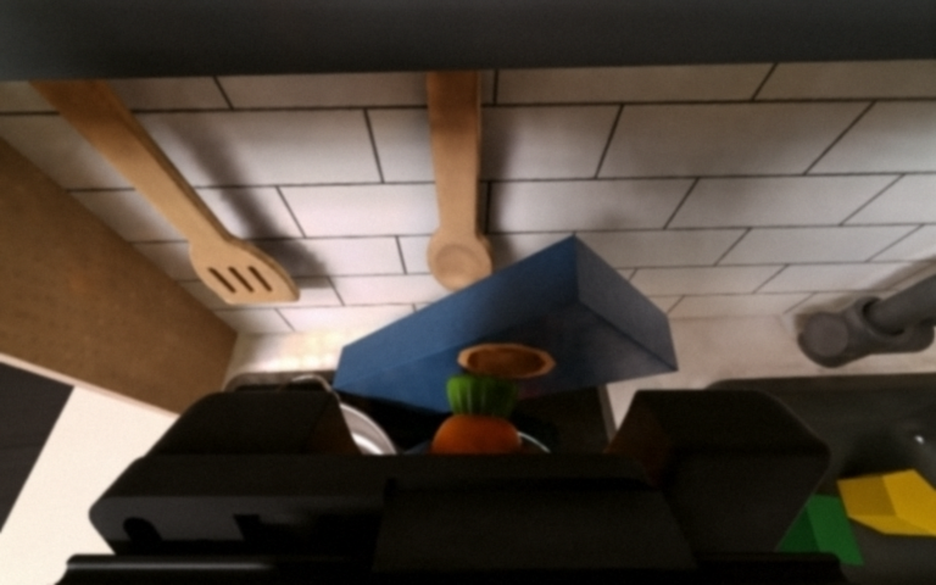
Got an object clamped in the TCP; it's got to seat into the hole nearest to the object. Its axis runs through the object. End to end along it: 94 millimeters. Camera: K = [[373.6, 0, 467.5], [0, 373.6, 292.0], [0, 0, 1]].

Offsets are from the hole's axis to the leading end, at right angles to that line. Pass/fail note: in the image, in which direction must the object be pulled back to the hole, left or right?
Right
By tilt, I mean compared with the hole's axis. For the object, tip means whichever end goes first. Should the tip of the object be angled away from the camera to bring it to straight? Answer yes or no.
yes
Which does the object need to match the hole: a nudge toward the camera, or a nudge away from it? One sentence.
It needs a nudge toward the camera.
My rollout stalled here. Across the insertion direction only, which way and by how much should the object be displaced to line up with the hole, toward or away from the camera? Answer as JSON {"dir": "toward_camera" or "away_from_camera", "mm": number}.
{"dir": "toward_camera", "mm": 4}
